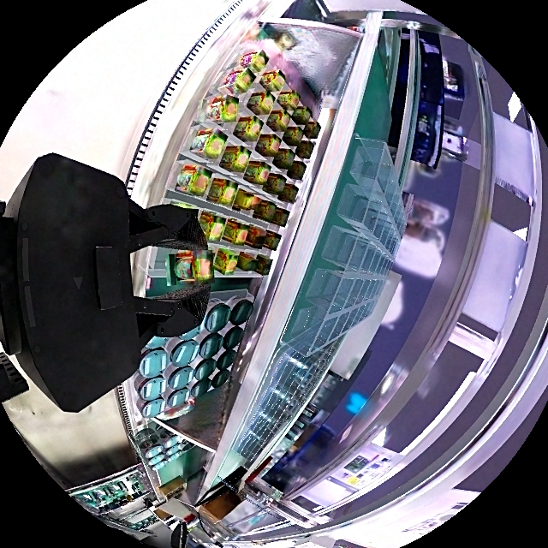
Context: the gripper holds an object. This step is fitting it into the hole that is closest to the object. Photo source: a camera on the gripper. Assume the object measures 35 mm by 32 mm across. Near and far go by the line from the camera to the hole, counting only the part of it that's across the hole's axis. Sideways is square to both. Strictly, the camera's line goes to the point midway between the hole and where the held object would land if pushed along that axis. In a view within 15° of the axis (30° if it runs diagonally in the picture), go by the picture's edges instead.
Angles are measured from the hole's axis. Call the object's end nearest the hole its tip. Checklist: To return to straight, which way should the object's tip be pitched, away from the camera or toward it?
The tip should be pitched 13° toward the camera.
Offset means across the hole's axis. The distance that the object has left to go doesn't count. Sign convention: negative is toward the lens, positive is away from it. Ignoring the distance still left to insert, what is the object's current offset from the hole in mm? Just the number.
-3.7
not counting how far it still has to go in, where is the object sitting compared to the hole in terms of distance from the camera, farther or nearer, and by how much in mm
nearer, 3.7 mm
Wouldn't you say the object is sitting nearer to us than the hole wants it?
Yes
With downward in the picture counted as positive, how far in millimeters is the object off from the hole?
+6.1 mm
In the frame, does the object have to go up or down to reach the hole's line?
It has to go up in the frame.
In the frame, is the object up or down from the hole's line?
It's down from the line in the frame.
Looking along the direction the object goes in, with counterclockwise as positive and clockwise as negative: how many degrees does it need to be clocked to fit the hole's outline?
-6°
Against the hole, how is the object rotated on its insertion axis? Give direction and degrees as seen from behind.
Anticlockwise 6°
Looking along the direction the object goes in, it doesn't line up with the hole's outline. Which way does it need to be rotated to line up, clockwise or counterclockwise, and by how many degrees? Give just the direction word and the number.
clockwise 6
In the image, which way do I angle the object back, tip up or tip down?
Tip up
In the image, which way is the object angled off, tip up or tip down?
Tip down
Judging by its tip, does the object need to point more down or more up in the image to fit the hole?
up
